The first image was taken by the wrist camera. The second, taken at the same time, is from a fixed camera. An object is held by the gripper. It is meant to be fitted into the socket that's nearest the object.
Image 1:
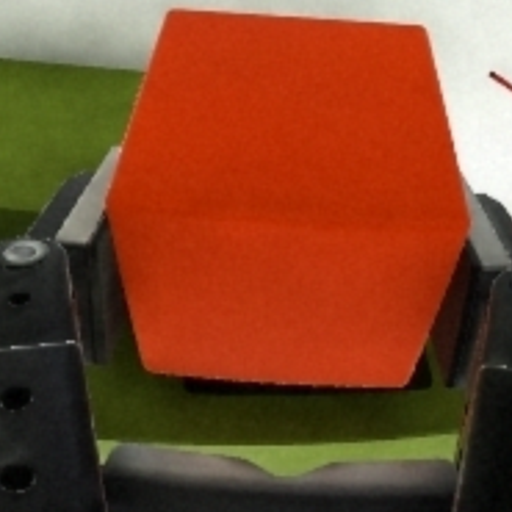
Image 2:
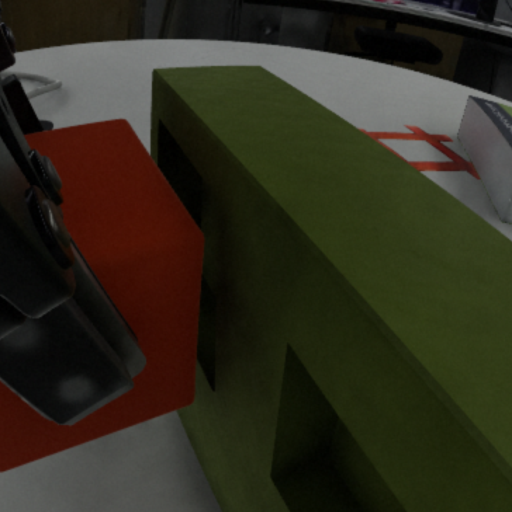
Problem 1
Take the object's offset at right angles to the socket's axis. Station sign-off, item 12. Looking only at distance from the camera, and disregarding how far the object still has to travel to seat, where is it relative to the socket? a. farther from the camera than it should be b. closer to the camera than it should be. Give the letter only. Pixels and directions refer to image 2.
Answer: b
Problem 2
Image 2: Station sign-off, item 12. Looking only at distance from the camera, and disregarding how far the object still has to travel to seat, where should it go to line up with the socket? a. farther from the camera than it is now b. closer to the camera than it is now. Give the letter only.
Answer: a
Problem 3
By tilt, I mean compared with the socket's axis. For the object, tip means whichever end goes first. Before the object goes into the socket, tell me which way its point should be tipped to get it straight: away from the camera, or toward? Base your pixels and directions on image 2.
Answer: Toward
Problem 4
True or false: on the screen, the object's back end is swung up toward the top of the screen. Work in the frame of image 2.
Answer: False
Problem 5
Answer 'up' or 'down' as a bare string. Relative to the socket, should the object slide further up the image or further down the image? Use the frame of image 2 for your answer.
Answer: up
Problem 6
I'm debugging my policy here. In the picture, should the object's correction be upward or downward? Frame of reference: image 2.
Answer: Upward
